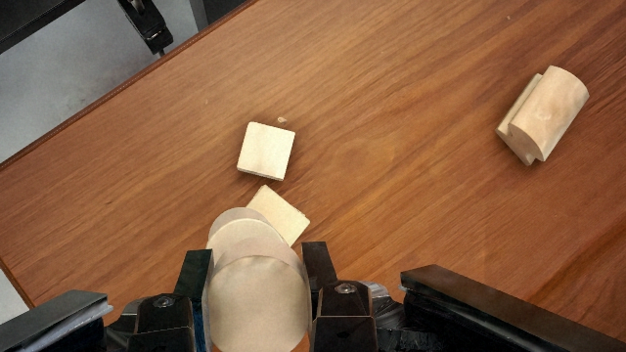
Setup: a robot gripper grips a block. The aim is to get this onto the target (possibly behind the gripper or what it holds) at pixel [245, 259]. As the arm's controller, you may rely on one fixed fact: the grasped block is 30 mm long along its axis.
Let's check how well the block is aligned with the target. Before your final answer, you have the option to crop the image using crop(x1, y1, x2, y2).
crop(140, 122, 370, 352)
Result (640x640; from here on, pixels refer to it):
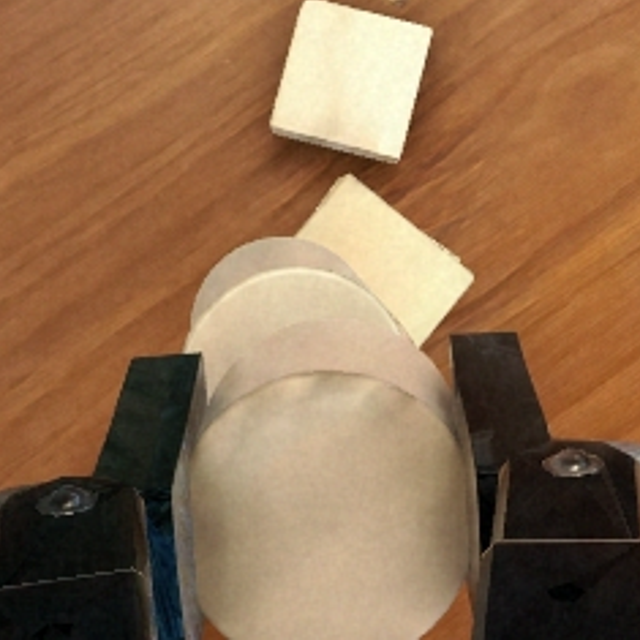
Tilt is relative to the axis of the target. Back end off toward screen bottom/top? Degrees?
Toward screen bottom, 9°
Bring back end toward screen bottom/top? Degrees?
Toward screen top, 9°
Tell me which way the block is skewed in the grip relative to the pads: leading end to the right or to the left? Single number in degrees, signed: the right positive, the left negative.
0
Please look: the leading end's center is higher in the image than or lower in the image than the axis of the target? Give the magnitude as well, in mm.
6 mm lower
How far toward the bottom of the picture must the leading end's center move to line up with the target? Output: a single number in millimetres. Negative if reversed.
-6
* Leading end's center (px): (332, 445)
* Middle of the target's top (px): (293, 381)
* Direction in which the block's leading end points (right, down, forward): [-0.08, -0.07, 0.99]
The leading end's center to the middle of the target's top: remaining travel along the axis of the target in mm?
Hard to tell from nearly end-on: roughly 3 to 25 mm. A look from the side would settle it.
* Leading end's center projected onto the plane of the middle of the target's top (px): (331, 432)
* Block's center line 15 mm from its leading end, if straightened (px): (333, 456)
